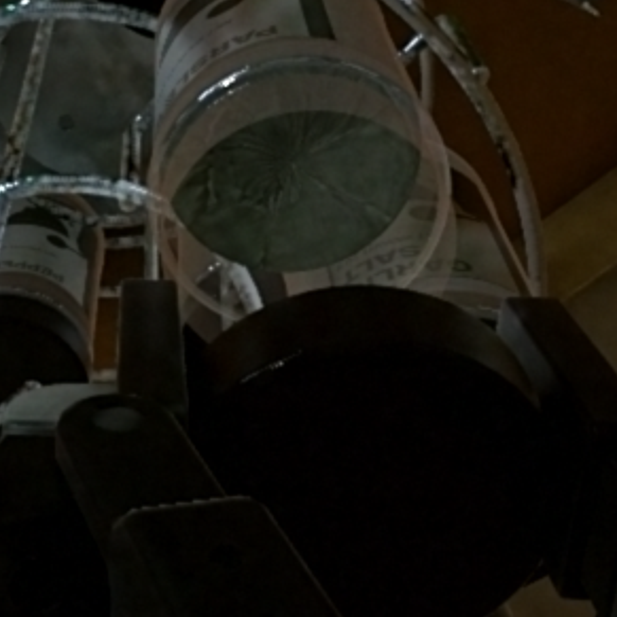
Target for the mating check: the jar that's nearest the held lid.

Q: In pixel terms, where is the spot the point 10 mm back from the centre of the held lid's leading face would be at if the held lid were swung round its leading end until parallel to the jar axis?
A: (358, 499)

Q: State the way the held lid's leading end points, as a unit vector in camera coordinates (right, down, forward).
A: [0.02, -0.49, 0.87]

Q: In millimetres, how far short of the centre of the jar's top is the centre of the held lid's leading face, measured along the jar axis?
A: 44.6 mm

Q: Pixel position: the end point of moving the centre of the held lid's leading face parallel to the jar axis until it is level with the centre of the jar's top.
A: (313, 272)

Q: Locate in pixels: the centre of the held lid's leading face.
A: (348, 447)

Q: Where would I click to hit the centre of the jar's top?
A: (299, 204)

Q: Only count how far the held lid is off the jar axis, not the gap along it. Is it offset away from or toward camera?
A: Away

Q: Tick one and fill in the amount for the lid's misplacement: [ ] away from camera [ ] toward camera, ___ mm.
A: Away from camera, 11.4 mm

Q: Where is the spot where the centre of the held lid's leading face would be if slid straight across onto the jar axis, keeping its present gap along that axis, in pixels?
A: (331, 367)

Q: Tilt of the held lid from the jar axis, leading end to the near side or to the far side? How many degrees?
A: 1° to the near side

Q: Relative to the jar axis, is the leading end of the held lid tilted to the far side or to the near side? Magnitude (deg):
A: 1° to the near side

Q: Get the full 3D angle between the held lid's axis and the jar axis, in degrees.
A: 1
